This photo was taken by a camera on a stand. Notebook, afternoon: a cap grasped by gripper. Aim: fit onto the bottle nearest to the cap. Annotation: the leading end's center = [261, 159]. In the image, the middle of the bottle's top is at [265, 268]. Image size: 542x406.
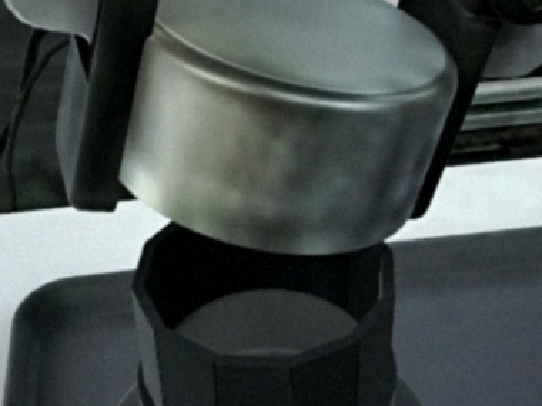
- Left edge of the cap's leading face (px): [102, 130]
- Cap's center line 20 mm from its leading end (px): [290, 44]
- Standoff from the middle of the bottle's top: 20 mm
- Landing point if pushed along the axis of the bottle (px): [264, 254]
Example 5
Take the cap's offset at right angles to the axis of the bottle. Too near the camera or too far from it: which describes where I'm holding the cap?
Too far from it.
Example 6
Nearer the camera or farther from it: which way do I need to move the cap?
Nearer the camera.
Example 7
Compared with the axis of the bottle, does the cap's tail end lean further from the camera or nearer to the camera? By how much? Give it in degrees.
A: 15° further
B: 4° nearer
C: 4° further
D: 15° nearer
C
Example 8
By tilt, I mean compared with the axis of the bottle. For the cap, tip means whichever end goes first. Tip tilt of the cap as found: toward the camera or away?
As found, the tip is tilted 4° toward the camera.
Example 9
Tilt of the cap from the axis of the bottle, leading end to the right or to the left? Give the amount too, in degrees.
Left, 14°
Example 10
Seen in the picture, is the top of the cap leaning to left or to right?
right
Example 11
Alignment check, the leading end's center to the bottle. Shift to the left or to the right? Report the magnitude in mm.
0 mm
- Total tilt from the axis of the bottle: 15°
